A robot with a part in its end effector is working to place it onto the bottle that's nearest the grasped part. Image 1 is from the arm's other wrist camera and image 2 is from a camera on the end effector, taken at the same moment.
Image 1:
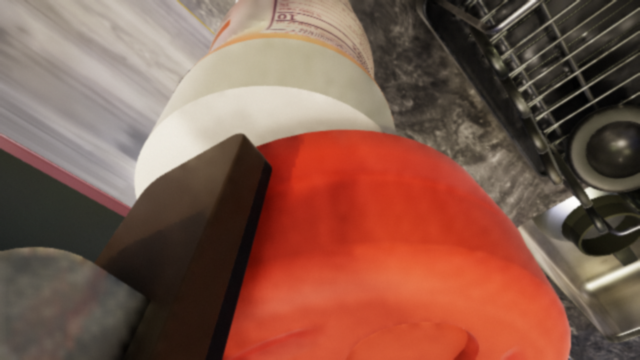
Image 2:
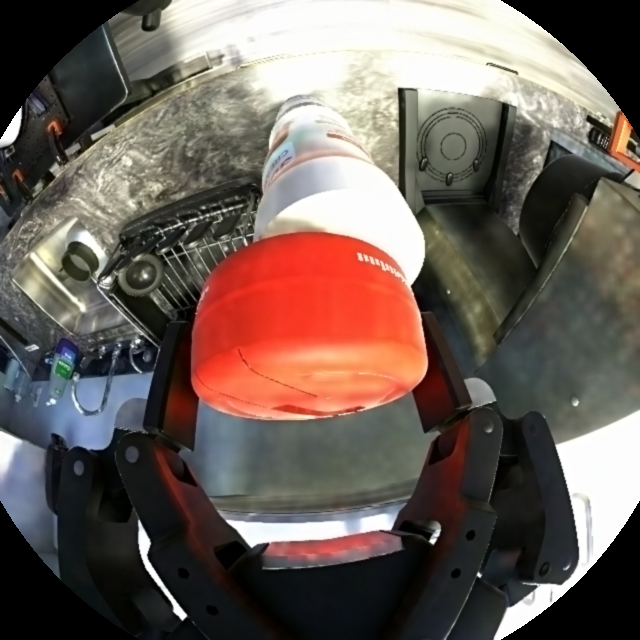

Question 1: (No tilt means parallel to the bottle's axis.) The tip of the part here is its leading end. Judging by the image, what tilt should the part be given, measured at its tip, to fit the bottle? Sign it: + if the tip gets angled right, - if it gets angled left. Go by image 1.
4°

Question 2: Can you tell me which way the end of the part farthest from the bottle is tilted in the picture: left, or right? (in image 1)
Right

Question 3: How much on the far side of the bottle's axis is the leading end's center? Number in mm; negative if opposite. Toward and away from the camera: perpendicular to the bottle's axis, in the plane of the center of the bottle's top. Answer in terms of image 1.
6.8

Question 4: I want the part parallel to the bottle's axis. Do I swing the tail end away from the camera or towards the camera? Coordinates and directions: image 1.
away

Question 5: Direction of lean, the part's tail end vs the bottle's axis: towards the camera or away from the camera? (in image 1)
towards
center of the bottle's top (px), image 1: [275, 209]
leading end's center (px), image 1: [332, 265]
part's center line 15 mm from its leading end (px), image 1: [341, 320]
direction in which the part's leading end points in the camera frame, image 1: [-0.09, -0.55, 0.83]
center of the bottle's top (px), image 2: [339, 273]
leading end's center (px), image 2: [304, 313]
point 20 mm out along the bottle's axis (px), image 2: [349, 317]
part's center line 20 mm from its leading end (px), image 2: [308, 366]
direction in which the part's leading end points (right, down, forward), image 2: [-0.10, -0.86, 0.50]
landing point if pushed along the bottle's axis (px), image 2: [302, 289]
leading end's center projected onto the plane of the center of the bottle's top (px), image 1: [330, 230]
